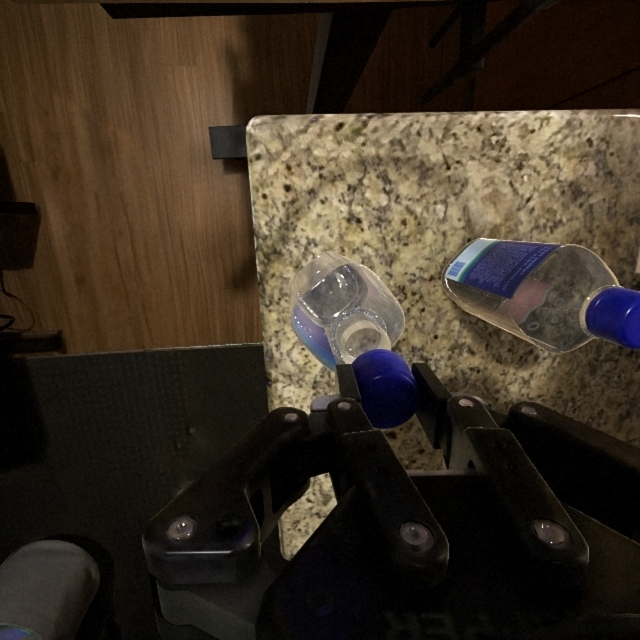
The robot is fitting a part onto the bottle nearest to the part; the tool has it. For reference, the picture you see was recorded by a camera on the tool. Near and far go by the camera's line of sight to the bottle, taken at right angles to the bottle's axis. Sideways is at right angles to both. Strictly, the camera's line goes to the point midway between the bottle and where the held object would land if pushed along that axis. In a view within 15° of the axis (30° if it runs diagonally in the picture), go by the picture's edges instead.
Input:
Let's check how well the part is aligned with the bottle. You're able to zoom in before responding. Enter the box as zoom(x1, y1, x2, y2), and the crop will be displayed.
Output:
zoom(280, 300, 450, 470)
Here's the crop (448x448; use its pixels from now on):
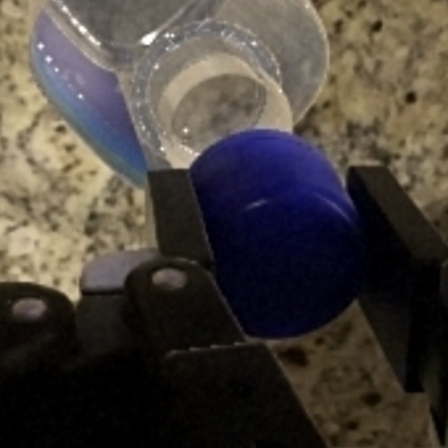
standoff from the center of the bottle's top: 9 mm
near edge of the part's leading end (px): (218, 139)
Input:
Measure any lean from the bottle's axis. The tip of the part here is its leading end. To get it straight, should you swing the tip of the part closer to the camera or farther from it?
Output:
farther
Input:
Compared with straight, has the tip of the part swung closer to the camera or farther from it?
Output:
closer
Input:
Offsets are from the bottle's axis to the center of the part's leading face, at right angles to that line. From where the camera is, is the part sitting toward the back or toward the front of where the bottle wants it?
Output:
back
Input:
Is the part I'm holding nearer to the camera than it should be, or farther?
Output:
It's farther than it should be.
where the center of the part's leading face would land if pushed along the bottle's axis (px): (246, 184)
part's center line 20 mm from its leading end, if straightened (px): (287, 254)
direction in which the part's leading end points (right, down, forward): [-0.03, -0.34, 0.94]
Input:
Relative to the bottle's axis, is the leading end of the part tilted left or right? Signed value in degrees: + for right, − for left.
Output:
6
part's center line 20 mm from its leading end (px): (280, 264)
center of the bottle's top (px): (227, 129)
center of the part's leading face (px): (258, 203)
